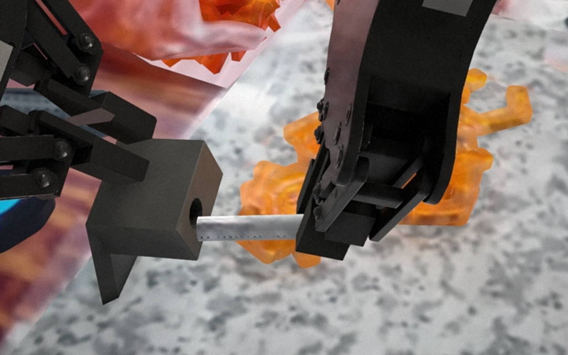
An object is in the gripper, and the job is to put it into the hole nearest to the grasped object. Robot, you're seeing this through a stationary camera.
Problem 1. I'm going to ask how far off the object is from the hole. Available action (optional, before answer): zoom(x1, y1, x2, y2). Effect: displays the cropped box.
zoom(140, 130, 330, 320)
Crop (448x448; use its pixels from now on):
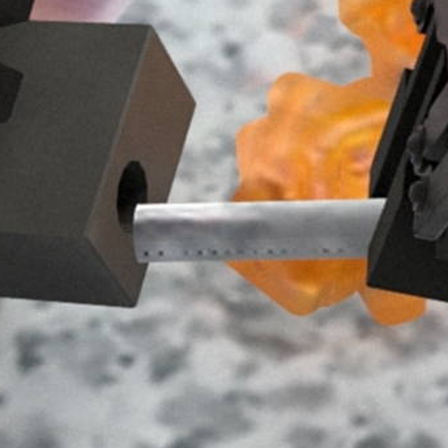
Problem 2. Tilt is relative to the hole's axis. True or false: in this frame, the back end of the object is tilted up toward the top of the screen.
True
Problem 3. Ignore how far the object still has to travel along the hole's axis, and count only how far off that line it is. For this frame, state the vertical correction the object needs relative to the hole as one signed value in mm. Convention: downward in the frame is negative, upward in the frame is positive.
+4.9 mm
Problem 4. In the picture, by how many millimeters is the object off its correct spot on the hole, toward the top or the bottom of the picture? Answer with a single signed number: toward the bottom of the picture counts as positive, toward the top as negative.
+4.9 mm
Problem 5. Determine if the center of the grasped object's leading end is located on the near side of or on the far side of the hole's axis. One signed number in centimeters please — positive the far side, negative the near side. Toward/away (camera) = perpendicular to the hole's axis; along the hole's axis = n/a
-0.84
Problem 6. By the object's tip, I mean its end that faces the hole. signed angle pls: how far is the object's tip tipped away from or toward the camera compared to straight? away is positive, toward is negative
-12°
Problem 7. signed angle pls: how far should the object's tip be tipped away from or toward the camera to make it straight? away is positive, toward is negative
+12°
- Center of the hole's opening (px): [132, 197]
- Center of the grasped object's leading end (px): [139, 233]
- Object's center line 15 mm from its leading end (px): [250, 231]
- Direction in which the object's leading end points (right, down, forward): [-0.99, 0.03, 0.12]
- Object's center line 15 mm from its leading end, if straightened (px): [243, 241]
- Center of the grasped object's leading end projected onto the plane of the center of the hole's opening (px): [103, 231]
